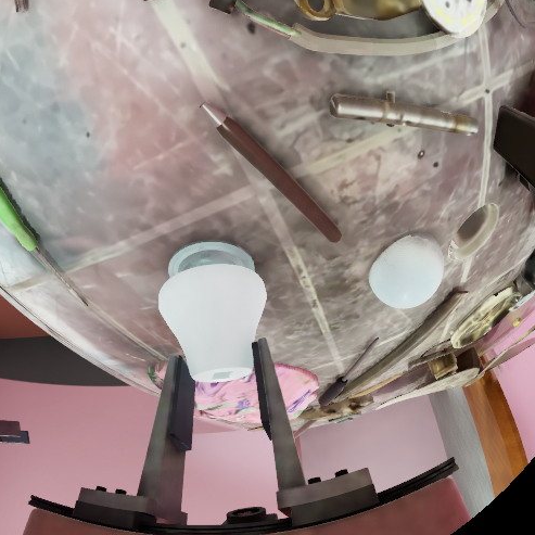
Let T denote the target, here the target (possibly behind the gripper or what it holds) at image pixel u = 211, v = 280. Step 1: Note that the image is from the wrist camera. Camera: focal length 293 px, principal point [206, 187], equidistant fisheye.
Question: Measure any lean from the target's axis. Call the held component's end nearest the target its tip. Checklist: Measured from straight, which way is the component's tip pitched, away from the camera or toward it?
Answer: The tip is pitched 7° toward the camera.
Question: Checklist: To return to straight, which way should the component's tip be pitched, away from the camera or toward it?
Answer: The tip should be pitched 7° away from the camera.
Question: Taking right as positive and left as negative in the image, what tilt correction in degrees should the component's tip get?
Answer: 6°
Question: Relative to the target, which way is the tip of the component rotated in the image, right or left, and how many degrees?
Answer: Left, 6 degrees
